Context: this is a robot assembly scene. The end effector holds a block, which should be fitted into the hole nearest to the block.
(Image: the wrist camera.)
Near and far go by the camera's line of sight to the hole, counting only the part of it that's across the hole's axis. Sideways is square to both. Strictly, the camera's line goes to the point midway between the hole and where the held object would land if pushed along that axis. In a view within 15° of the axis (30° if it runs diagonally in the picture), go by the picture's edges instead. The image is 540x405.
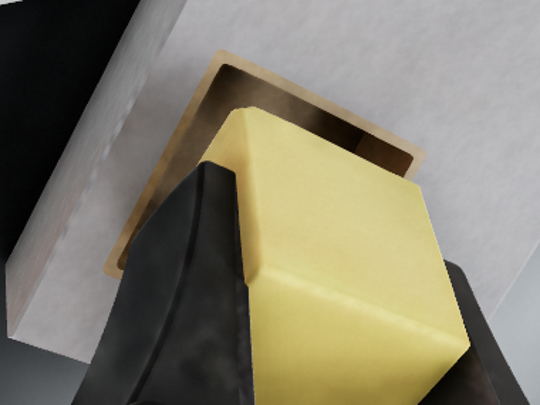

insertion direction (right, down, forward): [-0.26, -0.37, 0.89]
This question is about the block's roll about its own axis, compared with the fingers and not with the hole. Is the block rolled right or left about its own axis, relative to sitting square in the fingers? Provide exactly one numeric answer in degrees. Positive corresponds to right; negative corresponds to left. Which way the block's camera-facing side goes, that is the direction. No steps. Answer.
-1.1
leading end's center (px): [276, 220]
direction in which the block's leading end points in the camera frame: [-0.12, -0.59, 0.80]
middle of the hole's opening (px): [267, 211]
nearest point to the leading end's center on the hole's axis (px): [275, 225]
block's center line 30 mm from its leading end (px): [298, 359]
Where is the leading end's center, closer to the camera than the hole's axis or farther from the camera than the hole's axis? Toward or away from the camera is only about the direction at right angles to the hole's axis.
closer
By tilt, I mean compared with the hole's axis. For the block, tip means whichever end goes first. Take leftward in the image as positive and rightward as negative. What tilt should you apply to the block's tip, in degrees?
13.4°
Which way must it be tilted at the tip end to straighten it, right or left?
left
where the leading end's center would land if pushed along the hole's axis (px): [268, 206]
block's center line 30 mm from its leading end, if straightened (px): [329, 312]
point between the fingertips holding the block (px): [299, 251]
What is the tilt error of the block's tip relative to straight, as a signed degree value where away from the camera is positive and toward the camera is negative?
-9.6°
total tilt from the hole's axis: 16.4°
